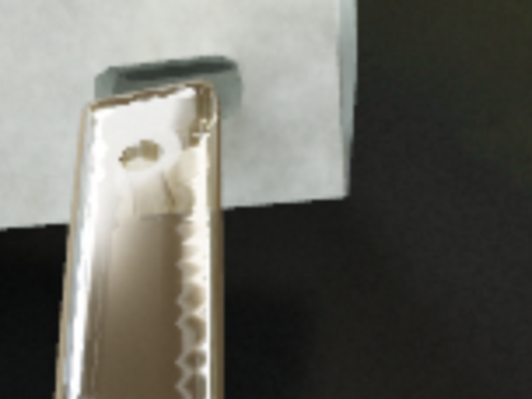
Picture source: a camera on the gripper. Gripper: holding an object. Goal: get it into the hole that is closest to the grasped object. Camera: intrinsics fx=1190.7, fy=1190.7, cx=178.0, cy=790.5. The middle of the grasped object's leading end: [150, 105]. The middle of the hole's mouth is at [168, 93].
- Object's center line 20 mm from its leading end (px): [147, 221]
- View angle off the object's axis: 32°
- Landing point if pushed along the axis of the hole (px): [152, 96]
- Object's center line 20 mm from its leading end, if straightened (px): [126, 208]
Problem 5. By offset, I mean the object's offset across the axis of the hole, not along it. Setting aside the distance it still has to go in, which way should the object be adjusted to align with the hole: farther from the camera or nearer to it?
Nearer
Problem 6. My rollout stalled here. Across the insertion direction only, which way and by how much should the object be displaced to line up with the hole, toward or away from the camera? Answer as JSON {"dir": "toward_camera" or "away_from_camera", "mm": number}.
{"dir": "toward_camera", "mm": 0.9}
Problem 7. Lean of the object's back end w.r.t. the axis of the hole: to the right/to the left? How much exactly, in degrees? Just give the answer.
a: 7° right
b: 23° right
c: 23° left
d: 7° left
a
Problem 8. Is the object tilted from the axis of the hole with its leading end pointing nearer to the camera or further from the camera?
Nearer
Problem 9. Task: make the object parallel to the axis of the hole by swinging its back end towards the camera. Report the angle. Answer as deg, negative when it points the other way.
2
